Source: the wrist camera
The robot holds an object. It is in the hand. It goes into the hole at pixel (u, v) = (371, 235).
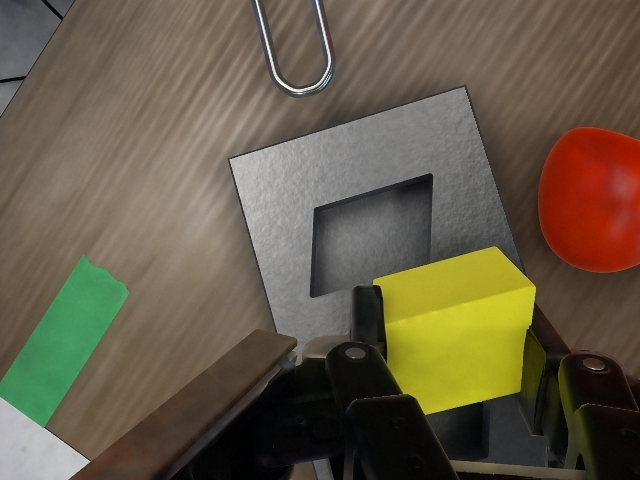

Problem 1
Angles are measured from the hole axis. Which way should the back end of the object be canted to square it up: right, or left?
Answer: It should be canted left.

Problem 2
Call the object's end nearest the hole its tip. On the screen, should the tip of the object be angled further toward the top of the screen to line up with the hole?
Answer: No

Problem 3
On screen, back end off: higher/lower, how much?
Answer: Lower, 17°

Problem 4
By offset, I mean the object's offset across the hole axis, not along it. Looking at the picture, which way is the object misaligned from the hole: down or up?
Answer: Down

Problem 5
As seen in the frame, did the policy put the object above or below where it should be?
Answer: Below

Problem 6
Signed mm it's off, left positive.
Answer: -18.6 mm

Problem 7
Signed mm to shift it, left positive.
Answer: 18.6 mm
